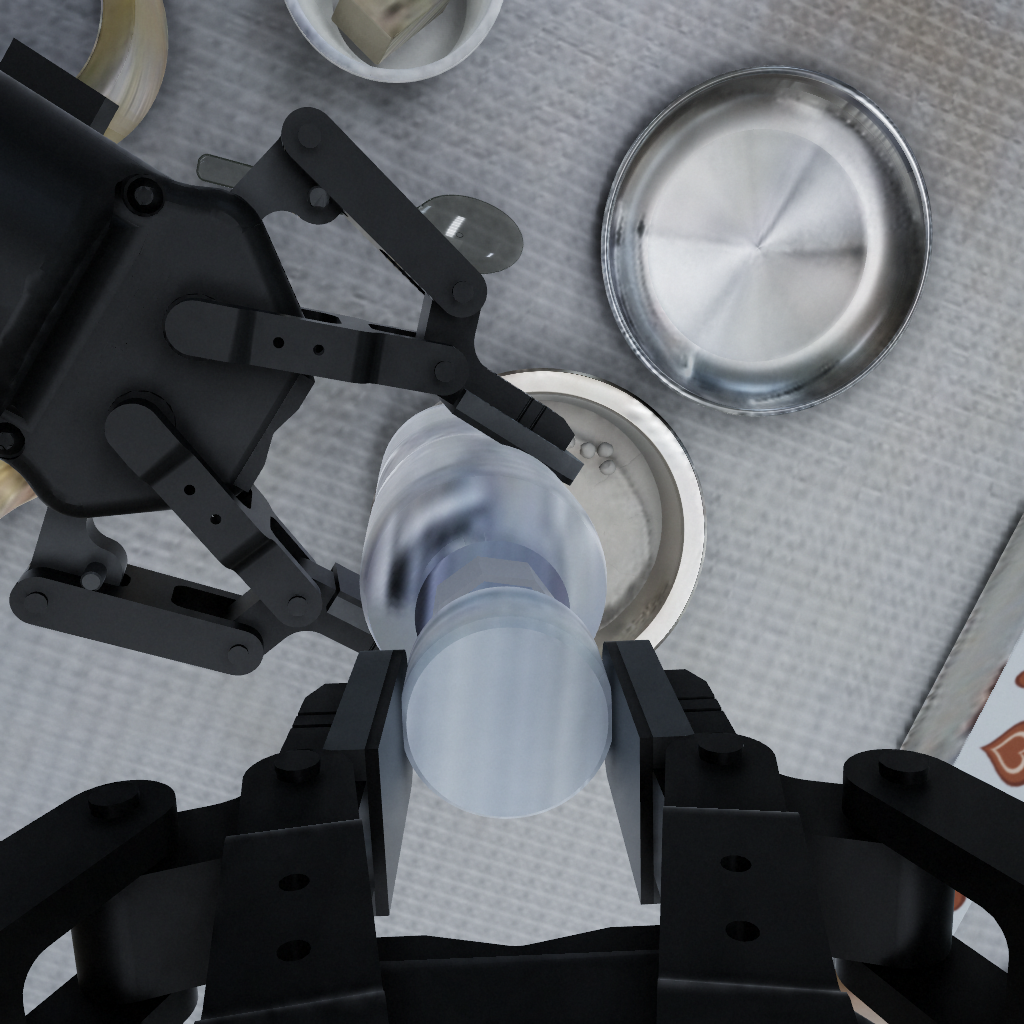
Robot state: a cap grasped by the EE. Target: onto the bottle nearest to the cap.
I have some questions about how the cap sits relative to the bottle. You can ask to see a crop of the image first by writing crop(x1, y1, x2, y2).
crop(300, 450, 700, 850)
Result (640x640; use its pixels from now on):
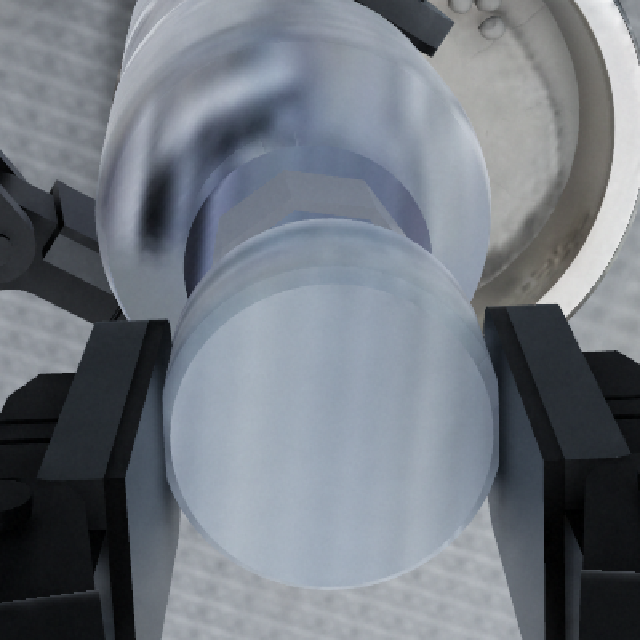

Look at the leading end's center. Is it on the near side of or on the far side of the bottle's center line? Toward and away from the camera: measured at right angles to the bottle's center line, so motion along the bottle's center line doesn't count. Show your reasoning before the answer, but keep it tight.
Leading end at [328, 370], bottle at [317, 301]
Gap along the axis ≈ 30.1 mm
Pushed straight on, it lands at [306, 276]
Its miss has a component of 27.5 px to the near side
Scale that way ≈ 8.12 px/mm
Offset = 27.5 / 8.12 = 3.4 mm
=> near side

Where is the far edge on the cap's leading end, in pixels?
[361, 512]

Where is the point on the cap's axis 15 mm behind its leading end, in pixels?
[331, 431]

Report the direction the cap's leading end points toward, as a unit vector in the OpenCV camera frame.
[-0.03, -0.21, 0.98]

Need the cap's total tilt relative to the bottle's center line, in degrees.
4 degrees
